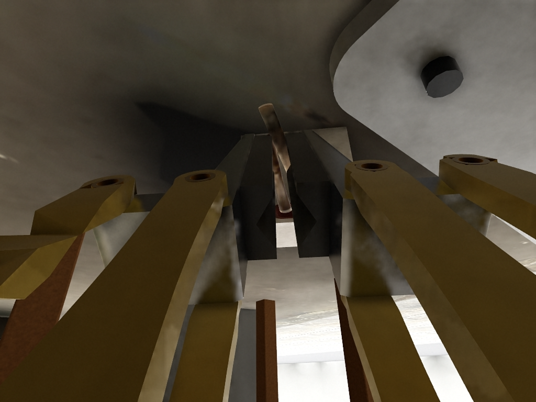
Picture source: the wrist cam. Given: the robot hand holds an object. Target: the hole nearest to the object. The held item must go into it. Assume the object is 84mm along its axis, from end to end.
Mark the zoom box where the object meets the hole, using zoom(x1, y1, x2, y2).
zoom(210, 130, 350, 270)
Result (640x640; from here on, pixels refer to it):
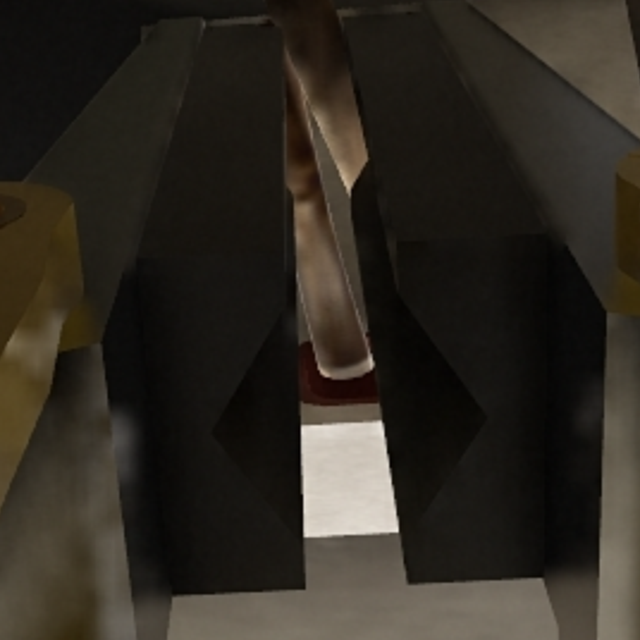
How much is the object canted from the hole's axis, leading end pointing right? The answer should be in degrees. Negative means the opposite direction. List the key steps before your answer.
Leading end at (400, 362)
50 mm back along its center line: (320, 140)
If it were straight, that would be at (391, 137)
The difference has a component of 70.7 px left
At about 9.58 px/mm, that's 70.7 / 9.58 = 7.4 mm
Its tail end leans asin(7.4 / 50) = 9° that way, so its leading end points right
Answer: 9
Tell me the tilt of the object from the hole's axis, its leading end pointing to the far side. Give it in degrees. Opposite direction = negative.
-1
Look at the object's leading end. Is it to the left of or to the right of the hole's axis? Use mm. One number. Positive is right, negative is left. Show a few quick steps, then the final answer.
Leading end at (400, 362), hole at (402, 363)
Gap along the axis ≈ 0.6 mm
Pushed straight in, it lands at (400, 364)
Its miss has a component of 1.9 px left
Scale that way ≈ 7.39 px/mm
Offset = 1.9 / 7.39 = 0.3 mm
Answer: -0.3
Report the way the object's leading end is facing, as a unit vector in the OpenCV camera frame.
[0.25, 0.49, 0.83]
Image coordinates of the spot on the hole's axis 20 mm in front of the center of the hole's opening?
(399, 287)
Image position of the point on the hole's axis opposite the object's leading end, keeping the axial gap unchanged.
(402, 361)
